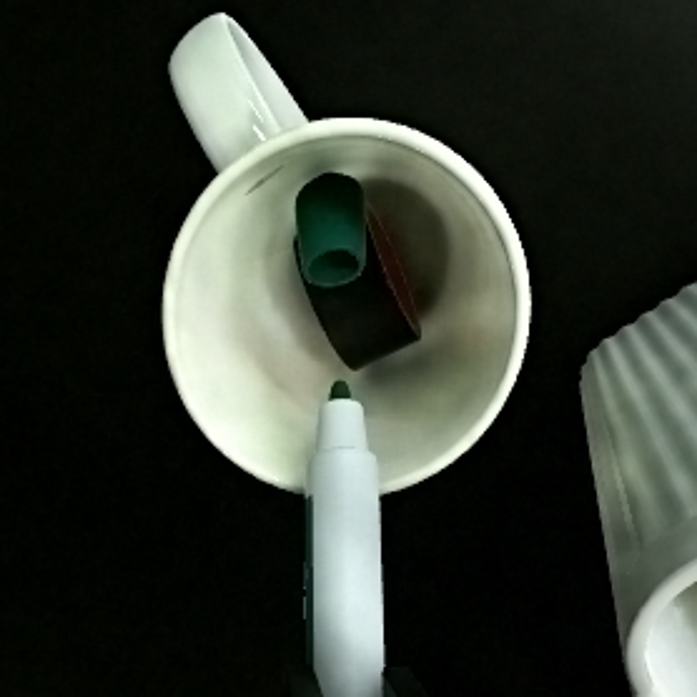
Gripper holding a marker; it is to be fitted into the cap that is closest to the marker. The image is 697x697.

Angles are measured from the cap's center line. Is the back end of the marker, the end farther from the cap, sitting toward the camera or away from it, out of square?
Away from it
